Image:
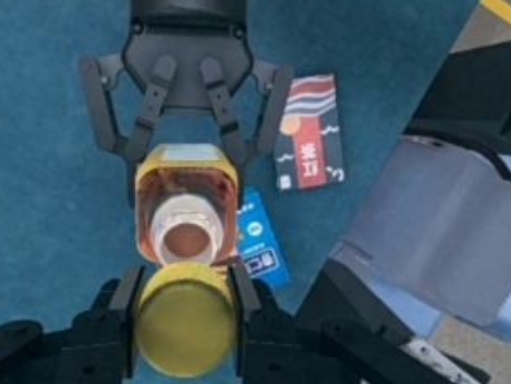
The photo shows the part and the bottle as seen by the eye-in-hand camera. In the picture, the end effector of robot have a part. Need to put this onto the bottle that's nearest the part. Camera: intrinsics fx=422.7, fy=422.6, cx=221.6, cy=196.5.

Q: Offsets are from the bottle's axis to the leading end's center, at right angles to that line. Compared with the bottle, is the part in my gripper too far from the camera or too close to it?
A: It's too far from the camera.

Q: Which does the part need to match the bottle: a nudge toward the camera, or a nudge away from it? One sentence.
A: It needs a nudge toward the camera.

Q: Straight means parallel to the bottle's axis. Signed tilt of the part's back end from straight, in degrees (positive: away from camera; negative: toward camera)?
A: -4°

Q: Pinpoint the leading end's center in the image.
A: [186, 304]

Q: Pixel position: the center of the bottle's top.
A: [186, 248]

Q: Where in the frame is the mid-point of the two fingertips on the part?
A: [186, 297]

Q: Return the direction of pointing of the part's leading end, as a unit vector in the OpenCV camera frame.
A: [-0.07, -0.14, 0.99]

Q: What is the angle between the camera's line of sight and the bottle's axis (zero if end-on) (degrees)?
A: 18°

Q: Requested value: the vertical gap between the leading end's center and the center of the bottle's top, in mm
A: 32.2 mm

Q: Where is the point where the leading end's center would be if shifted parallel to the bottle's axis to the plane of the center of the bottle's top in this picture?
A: [186, 269]

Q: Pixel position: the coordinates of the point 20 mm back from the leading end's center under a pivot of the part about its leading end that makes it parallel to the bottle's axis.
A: [186, 333]
